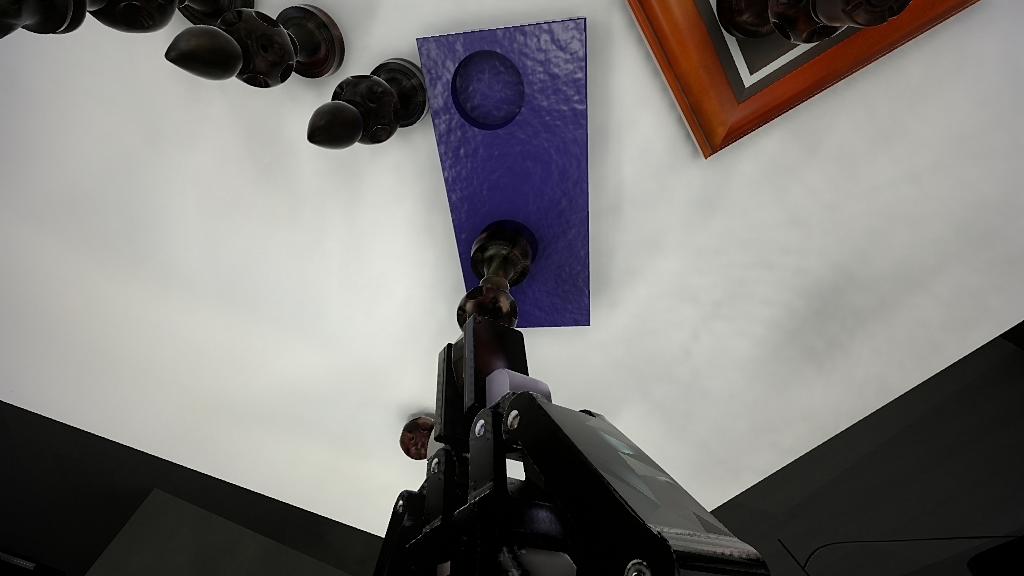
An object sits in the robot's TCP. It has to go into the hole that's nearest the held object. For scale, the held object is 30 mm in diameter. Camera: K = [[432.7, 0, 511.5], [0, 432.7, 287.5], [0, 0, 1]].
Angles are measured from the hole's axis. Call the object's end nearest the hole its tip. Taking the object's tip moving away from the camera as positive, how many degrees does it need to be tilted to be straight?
5.4°
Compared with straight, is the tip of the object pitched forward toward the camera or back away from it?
The tip is pitched forward toward the camera.
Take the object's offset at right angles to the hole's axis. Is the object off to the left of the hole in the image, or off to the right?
It's off to the left.
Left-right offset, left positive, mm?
1.9 mm
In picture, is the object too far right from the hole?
No
